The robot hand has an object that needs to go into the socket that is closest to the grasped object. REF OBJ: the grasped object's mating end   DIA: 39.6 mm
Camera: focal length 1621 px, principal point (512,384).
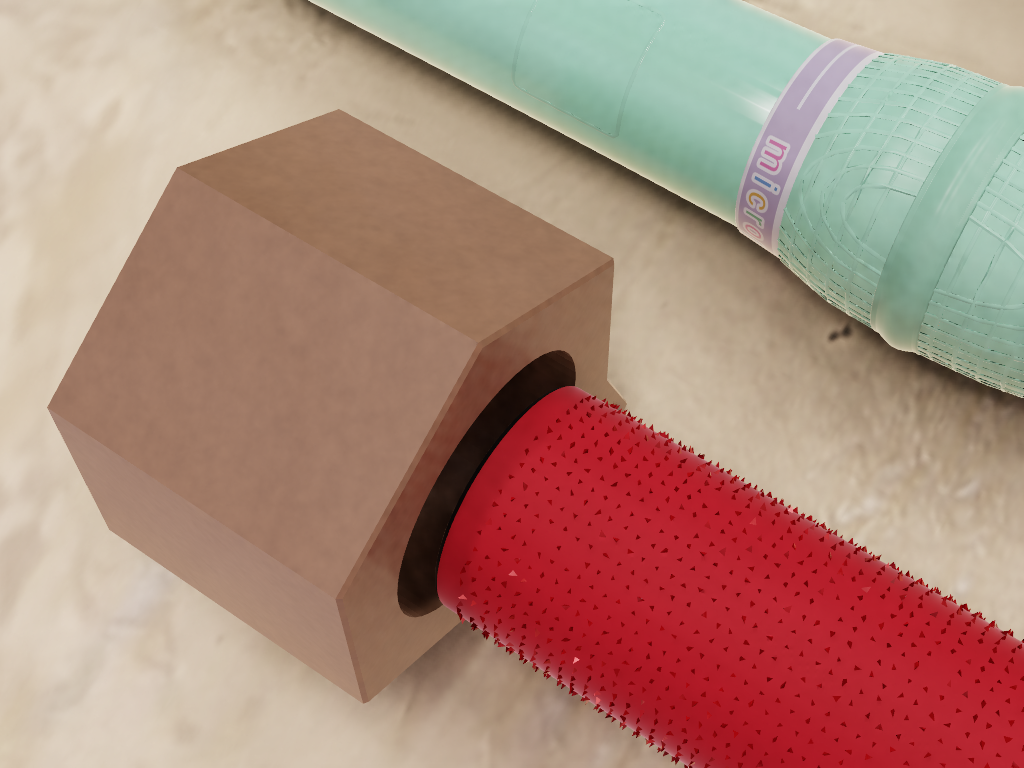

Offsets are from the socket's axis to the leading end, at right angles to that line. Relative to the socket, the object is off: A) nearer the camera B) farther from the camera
B
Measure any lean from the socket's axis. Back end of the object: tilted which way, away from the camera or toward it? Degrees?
Toward the camera, 3°
